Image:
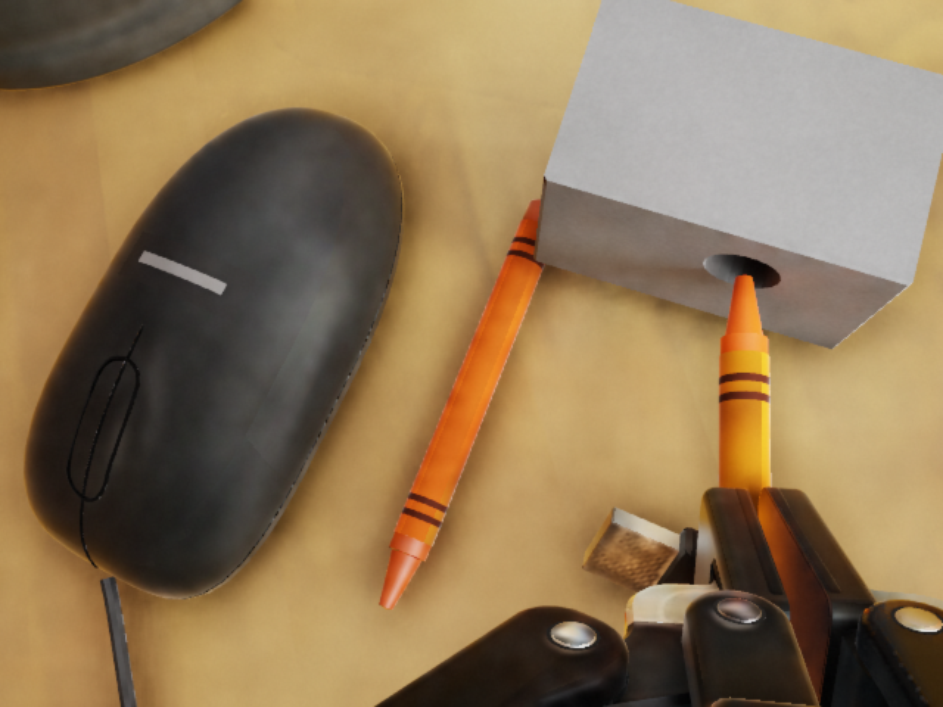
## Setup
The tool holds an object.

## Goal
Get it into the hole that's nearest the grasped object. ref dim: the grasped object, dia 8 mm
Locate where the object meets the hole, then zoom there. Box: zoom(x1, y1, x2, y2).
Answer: zoom(600, 190, 870, 460)
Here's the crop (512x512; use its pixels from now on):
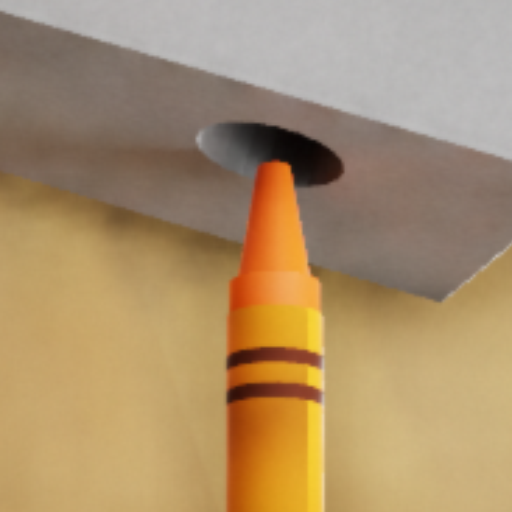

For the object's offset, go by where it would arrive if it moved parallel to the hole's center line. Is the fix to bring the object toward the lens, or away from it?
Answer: Toward the lens, 1 mm.

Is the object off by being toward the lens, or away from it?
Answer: Away from the lens, 1 mm.

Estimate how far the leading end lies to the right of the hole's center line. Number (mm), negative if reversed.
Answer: 1
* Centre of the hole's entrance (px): (269, 155)
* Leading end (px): (273, 162)
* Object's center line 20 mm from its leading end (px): (274, 385)
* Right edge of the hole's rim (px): (343, 172)
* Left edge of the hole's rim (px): (196, 137)
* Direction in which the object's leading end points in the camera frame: [0.06, -0.96, 0.26]
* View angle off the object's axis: 70.2°
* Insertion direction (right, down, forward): [0.31, -0.92, 0.25]

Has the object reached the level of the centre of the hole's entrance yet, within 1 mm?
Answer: Yes
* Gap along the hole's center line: 0 mm
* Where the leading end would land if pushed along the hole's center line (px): (273, 162)
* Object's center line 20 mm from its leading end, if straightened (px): (216, 374)
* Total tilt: 14.3°
